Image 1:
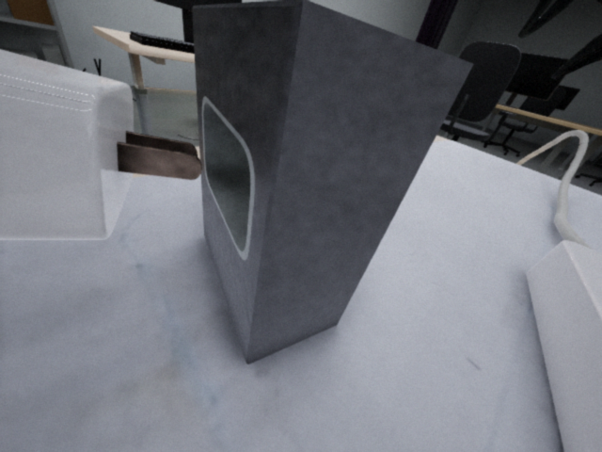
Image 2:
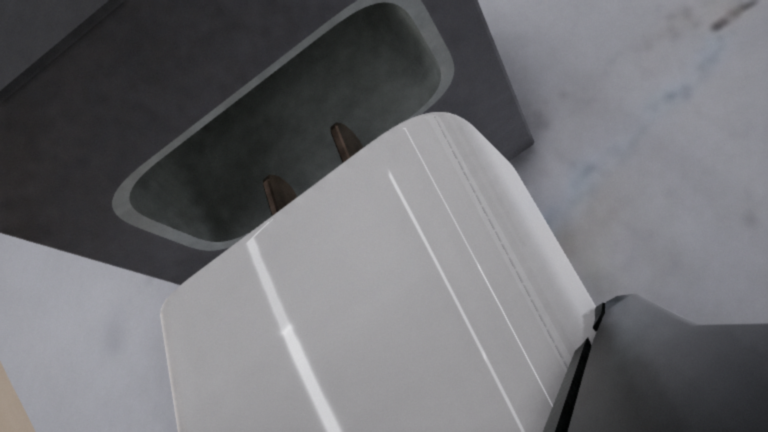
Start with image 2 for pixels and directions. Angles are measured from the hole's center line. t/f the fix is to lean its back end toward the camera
false
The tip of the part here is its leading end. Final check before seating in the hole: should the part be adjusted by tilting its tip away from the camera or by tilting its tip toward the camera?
It should be adjusted by tilting its tip 7° toward the camera.
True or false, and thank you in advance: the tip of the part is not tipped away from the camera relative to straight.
False
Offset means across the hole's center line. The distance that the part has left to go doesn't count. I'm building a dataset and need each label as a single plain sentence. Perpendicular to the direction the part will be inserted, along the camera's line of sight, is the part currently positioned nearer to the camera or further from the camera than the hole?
It is positioned nearer to the camera.
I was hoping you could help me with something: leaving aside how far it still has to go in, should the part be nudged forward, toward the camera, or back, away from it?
back
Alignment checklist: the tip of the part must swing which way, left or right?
left
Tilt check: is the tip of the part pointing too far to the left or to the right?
right
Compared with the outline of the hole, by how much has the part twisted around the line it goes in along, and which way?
Anticlockwise, 8°.
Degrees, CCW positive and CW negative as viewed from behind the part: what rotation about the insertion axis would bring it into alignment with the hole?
-8°
